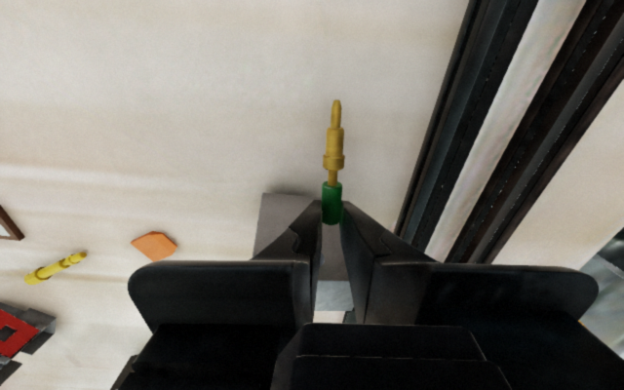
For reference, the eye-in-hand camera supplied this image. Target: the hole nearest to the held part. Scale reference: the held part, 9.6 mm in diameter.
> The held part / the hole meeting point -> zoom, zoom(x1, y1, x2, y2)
zoom(270, 140, 430, 300)
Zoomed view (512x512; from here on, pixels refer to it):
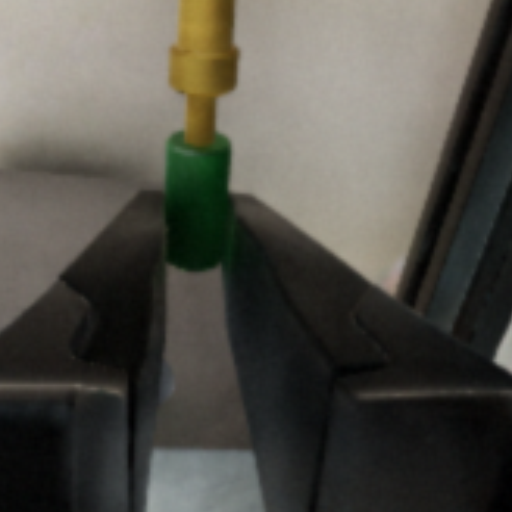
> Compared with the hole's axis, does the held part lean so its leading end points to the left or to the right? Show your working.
Leading end at (192, 257)
30 mm back along its center line: (202, 73)
If it were straight, that would be at (240, 85)
The difference has a component of 39.8 px to the left
At about 7.33 px/mm, that's 39.8 / 7.33 = 5.4 mm
Its back end leans asin(5.4 / 30) = 10° that way, so its leading end points to the right
Final answer: right
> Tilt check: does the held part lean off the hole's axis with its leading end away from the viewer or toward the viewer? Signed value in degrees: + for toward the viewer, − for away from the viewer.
+5
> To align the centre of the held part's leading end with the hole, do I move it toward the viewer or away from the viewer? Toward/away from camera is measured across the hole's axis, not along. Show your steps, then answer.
Leading end at (192, 257), hole at (133, 375)
Gap along the axis ≈ 22.3 mm
Pushed straight in, it lands at (164, 355)
Its miss has a component of 27.5 px away from the viewer
Scale that way ≈ 4.38 px/mm
Offset = 27.5 / 4.38 = 6.3 mm
Final answer: toward
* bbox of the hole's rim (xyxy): [92, 344, 174, 409]
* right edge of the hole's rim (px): (173, 387)
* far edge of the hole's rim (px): (141, 346)
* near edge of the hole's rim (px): (124, 407)
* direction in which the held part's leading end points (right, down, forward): [-0.01, 0.90, 0.44]
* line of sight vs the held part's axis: 58 degrees
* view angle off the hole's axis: 43 degrees
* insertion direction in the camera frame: [-0.17, 0.83, 0.53]
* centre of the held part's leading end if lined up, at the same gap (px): (158, 274)
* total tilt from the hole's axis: 11 degrees
